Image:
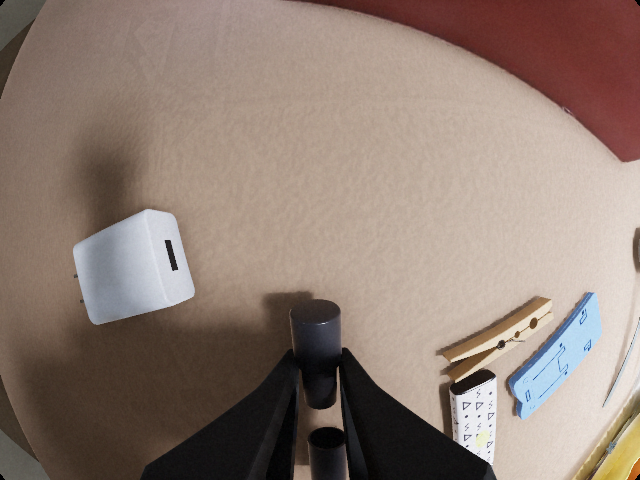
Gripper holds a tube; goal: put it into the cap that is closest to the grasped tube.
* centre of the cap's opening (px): (327, 437)
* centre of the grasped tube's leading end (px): (320, 397)
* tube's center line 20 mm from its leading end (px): (318, 363)
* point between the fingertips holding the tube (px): (318, 359)
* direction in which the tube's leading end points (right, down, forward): [0.04, 0.97, 0.24]
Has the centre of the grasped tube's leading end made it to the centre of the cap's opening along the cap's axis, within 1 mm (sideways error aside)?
no
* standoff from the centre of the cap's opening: 22 mm
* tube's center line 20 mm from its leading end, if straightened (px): (318, 356)
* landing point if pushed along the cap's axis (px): (322, 435)
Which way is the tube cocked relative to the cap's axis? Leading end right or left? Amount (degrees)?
1° right
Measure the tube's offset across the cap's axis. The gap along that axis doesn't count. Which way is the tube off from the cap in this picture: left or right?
left
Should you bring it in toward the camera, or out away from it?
In toward the camera
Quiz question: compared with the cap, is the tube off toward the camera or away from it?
Away from it
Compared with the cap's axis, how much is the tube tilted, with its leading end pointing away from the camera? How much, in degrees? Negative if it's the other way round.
+14
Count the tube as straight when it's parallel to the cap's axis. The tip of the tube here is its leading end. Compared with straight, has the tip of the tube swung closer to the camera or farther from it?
farther
